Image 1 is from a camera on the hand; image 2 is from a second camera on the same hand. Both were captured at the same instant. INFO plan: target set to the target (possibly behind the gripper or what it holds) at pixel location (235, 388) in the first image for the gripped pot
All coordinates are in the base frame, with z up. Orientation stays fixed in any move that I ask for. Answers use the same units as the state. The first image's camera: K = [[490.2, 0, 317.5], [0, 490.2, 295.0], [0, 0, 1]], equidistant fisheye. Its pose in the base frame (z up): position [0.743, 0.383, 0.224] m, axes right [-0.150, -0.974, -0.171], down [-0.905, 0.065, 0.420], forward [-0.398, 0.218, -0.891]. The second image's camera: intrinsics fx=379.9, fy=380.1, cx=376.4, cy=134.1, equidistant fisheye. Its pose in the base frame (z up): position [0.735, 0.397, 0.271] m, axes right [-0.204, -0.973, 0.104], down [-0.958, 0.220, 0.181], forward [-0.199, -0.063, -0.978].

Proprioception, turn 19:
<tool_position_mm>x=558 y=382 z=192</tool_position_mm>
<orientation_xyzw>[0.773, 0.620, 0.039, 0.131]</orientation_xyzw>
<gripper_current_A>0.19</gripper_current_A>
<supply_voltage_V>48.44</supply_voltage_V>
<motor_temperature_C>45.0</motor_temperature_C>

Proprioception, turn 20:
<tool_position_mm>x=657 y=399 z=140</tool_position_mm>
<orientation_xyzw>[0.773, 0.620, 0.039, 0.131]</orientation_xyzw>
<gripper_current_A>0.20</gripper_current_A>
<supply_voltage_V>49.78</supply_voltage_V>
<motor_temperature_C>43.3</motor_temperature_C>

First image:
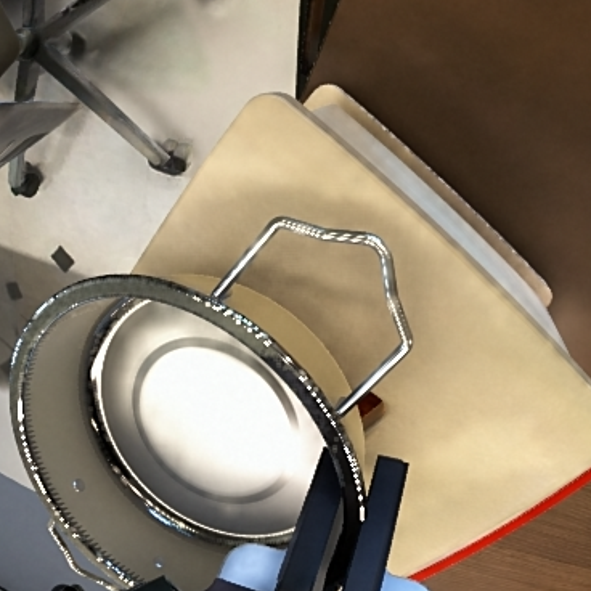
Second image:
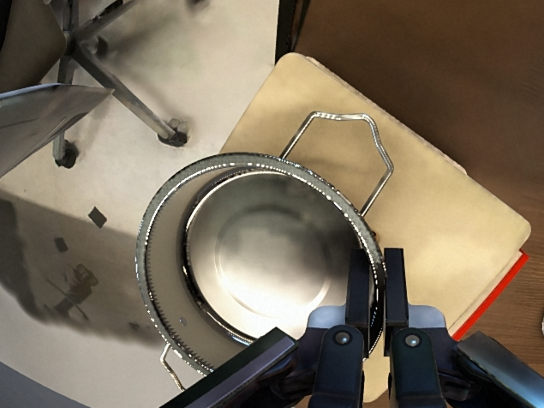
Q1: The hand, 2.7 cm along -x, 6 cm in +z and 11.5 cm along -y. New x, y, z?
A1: x=630 y=284 z=200

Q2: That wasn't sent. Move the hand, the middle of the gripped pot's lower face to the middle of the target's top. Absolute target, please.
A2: x=661 y=395 z=127

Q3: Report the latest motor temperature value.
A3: 43.3 C

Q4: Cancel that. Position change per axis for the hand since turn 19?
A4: x=99 y=17 z=-52
